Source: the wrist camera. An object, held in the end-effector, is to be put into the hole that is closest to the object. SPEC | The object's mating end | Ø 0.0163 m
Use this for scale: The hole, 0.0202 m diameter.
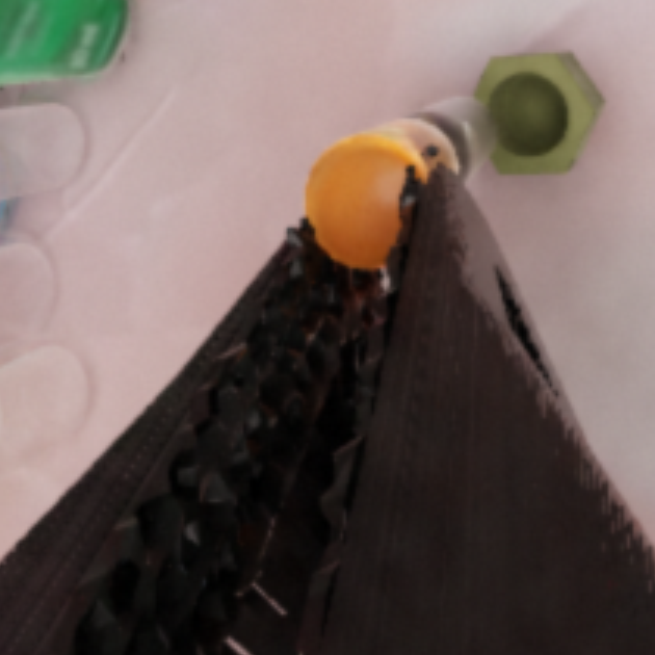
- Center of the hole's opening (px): (527, 114)
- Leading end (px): (463, 131)
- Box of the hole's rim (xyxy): [487, 72, 568, 156]
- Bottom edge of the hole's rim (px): (527, 157)
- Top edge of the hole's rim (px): (526, 72)
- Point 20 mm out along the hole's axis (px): (510, 122)
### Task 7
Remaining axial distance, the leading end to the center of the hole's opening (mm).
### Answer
Can't tell exactly when looking along the axis: about 3 to 24 mm. A side view would help.
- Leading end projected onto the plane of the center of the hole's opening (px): (477, 125)
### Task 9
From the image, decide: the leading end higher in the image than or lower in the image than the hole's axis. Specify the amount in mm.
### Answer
3 mm lower
